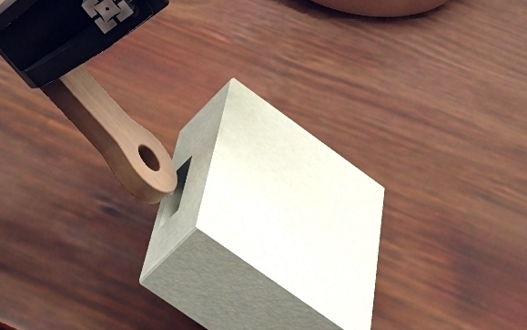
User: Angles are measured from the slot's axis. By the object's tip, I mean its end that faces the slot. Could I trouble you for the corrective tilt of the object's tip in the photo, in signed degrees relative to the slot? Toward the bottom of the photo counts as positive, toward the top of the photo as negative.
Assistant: -11.8°
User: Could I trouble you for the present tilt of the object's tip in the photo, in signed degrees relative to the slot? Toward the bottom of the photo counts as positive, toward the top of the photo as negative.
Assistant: +11.8°
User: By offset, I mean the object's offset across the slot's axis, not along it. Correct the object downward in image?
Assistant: No
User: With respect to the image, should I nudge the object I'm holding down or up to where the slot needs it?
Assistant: up
